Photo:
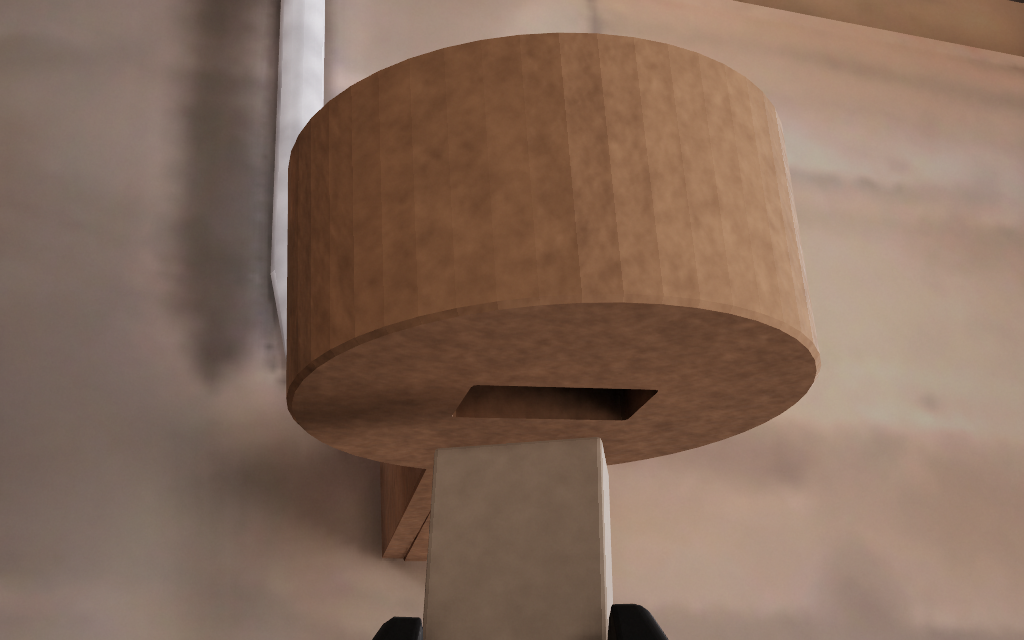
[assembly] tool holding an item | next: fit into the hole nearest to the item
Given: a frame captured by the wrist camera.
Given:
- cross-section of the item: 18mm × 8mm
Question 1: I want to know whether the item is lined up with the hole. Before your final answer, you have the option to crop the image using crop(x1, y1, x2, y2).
crop(270, 230, 680, 640)
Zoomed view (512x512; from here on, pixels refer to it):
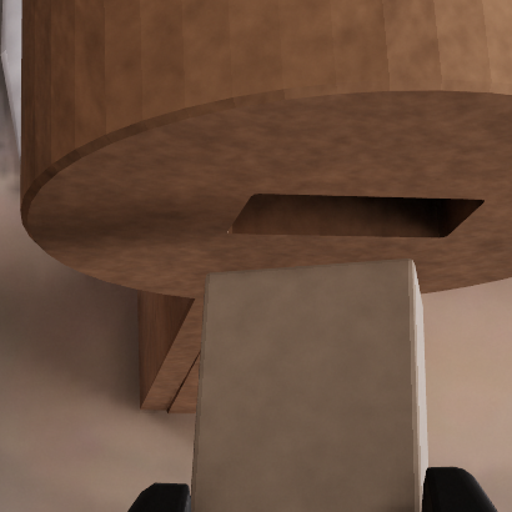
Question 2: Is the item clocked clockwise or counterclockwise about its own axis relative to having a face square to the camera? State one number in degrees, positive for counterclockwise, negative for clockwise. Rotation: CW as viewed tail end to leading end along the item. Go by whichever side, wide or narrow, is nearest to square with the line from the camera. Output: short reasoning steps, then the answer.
Across its leading end, its midline runs from (213, 295) to (418, 280)
Square to the camera, that would run from (211, 286) to (419, 289)
So it's rolled about 9° counterclockwise
Answer: +9
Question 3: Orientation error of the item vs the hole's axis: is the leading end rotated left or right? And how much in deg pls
4° right
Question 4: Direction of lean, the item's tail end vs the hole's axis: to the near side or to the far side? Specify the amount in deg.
17° to the near side
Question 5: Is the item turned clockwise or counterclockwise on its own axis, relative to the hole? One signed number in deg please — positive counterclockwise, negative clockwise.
+23
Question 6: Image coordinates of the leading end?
(315, 288)
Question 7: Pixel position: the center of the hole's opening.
(354, 216)
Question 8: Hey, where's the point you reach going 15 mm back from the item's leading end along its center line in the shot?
(312, 446)
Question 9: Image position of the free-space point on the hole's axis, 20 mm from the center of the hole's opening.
(372, 443)
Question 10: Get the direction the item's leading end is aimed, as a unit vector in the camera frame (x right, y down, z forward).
[0.02, -0.78, 0.62]
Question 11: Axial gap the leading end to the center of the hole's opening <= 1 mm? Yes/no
no
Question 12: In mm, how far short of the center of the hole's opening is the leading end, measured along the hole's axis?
6.4 mm
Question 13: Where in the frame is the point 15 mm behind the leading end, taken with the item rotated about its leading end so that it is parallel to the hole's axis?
(326, 462)
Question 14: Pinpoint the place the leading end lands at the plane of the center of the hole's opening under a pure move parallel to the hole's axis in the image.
(310, 218)
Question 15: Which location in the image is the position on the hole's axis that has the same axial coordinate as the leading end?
(359, 286)
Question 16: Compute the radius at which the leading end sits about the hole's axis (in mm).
3.9
